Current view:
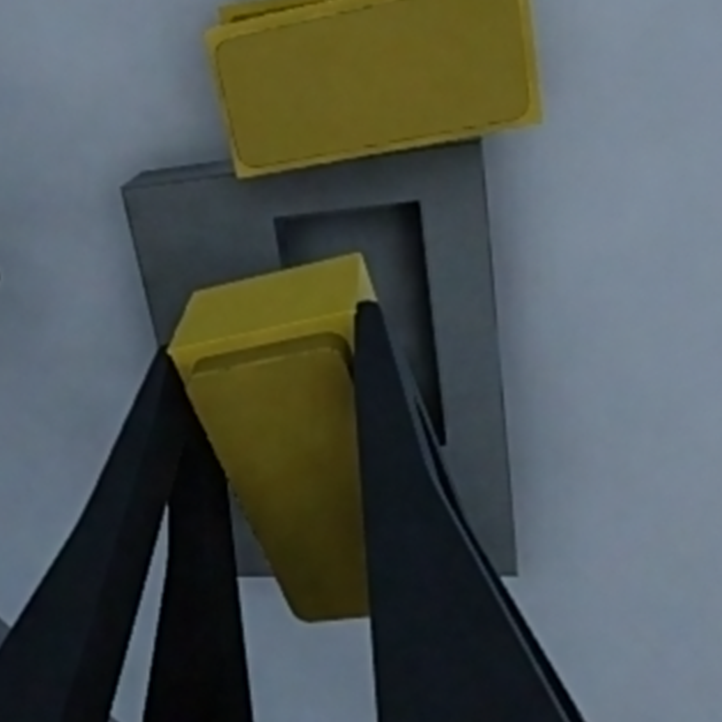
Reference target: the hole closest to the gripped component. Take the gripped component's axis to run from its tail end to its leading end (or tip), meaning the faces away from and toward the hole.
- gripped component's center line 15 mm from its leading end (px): [321, 465]
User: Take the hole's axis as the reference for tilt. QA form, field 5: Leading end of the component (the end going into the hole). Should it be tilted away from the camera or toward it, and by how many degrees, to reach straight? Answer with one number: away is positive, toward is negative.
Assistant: 8°
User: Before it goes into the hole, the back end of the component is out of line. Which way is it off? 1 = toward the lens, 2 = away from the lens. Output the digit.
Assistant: 2
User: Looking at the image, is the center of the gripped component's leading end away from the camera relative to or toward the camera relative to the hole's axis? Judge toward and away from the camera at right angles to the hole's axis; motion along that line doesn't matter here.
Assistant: toward
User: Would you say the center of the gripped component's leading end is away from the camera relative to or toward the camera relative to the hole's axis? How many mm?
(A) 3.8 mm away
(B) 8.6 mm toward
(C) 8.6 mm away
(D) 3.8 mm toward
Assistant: B
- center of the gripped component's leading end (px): [328, 411]
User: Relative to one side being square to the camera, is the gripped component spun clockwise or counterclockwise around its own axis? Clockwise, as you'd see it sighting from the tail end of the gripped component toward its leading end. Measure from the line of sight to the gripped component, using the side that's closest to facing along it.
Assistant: counterclockwise
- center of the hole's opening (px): [362, 335]
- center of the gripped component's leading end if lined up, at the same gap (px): [341, 453]
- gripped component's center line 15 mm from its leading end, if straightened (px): [318, 455]
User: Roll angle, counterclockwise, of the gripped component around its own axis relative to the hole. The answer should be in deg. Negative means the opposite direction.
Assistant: 8
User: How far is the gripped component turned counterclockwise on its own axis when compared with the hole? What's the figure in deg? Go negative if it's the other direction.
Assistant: 8
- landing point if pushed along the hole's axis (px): [352, 302]
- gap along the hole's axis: 55.5 mm
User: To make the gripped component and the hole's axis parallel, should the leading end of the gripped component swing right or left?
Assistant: right
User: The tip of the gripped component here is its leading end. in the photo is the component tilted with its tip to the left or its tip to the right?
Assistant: left
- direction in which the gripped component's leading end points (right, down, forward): [0.16, -0.49, 0.86]
